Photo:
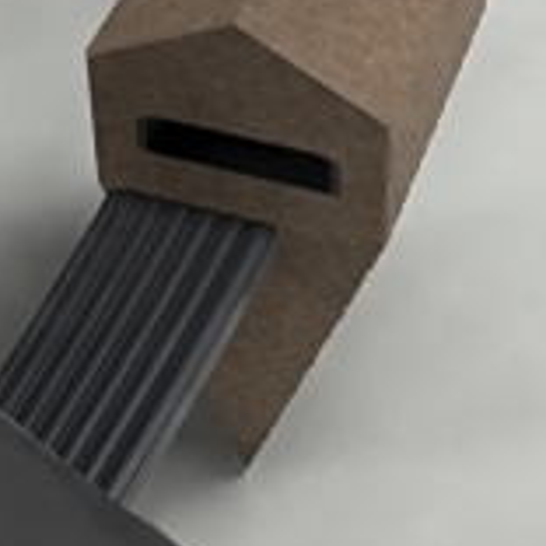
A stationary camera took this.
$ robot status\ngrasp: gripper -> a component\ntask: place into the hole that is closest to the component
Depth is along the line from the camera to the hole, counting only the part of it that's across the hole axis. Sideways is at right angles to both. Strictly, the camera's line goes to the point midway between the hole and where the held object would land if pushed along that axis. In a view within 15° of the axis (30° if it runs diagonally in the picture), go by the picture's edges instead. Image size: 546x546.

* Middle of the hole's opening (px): [238, 154]
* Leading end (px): [199, 208]
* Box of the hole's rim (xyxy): [145, 120, 331, 191]
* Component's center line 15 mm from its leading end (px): [122, 333]
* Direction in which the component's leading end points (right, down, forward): [0.22, -0.60, 0.77]
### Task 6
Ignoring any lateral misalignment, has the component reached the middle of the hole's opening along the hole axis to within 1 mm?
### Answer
No
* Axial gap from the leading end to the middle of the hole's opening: 3.9 mm
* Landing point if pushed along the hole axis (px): [216, 176]
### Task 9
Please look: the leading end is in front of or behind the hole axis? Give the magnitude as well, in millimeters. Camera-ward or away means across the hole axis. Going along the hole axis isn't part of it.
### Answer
4.0 mm behind
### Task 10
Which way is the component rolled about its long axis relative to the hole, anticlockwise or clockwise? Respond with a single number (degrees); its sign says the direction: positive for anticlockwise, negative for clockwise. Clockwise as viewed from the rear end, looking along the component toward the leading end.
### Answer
2
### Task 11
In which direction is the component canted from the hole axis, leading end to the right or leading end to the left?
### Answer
Right
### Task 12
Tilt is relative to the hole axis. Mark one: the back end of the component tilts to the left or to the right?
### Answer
left
